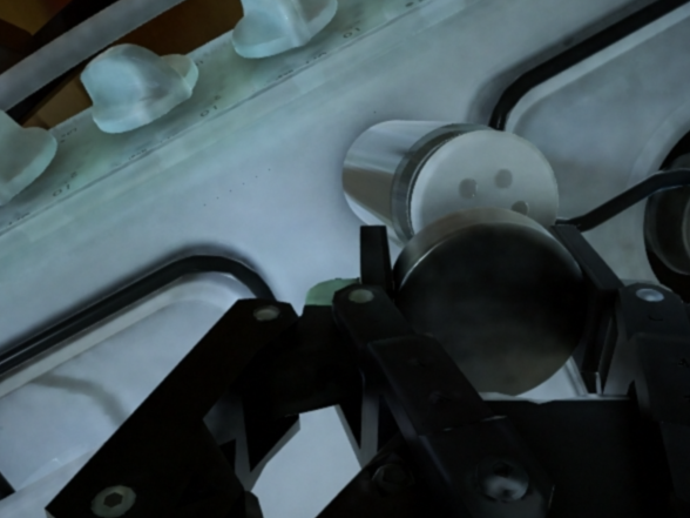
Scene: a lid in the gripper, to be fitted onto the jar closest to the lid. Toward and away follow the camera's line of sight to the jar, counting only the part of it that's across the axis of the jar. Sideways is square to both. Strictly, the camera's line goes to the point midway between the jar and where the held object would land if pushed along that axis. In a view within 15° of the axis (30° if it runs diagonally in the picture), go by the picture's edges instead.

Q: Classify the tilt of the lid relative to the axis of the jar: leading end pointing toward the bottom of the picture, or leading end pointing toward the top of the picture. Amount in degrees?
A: Up, 11°

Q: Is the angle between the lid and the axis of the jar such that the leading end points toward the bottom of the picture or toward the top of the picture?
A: Up

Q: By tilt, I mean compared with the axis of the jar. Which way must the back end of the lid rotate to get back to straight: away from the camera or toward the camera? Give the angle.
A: Away from the camera, 6°

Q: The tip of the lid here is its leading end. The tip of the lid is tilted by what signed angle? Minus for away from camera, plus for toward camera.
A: -6°
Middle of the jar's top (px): (490, 209)
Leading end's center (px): (477, 293)
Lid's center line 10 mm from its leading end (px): (486, 311)
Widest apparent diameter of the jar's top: 155 px
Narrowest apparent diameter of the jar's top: 138 px
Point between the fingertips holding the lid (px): (461, 255)
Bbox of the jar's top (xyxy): [416, 130, 559, 282]
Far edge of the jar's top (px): (550, 241)
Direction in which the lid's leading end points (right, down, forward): [-0.01, -0.36, 0.93]
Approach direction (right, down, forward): [-0.19, -0.24, 0.95]
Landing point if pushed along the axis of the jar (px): (456, 279)
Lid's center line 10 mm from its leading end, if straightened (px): (494, 305)
